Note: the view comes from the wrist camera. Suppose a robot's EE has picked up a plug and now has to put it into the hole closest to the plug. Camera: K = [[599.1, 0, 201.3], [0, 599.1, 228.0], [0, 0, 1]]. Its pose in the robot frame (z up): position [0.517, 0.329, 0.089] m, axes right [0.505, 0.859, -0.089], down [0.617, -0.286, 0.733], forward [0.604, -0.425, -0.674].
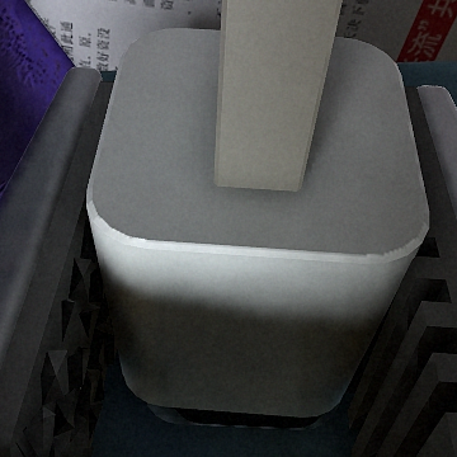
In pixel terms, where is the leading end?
[236, 309]
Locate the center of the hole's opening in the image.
[241, 322]
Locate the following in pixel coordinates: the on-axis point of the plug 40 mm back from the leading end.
[272, 9]
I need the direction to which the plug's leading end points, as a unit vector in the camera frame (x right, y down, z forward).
[-0.01, 0.61, 0.79]
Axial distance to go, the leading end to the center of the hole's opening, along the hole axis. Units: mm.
Hard to tell from nearly end-on: probably 2 to 13 mm. A look from the side would help.
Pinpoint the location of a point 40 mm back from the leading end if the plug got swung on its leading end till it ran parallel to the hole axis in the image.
[190, 185]
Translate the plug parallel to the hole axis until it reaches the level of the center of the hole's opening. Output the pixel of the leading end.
[240, 321]
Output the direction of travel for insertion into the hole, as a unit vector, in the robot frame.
[0.82, -0.39, -0.42]
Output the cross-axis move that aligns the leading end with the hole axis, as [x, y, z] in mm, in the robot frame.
[0.1, 0.0, 0.1]
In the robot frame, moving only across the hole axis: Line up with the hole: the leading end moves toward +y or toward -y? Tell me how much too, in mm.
0.0 mm
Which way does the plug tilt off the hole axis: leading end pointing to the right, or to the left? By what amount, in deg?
left, 7 degrees
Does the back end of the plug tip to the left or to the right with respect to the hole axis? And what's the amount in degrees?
right, 7 degrees
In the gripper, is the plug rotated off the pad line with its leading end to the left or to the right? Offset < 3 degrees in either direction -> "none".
none
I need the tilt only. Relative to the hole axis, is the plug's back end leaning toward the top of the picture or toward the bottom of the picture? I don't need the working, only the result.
up
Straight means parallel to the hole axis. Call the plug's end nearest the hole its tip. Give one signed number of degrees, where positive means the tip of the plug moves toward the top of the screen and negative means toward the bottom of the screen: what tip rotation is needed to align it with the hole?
20
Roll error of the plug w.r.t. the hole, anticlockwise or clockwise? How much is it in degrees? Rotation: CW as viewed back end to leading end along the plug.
clockwise, 1 degree
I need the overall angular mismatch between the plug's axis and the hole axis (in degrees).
21 degrees
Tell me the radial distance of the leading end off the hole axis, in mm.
0.1 mm
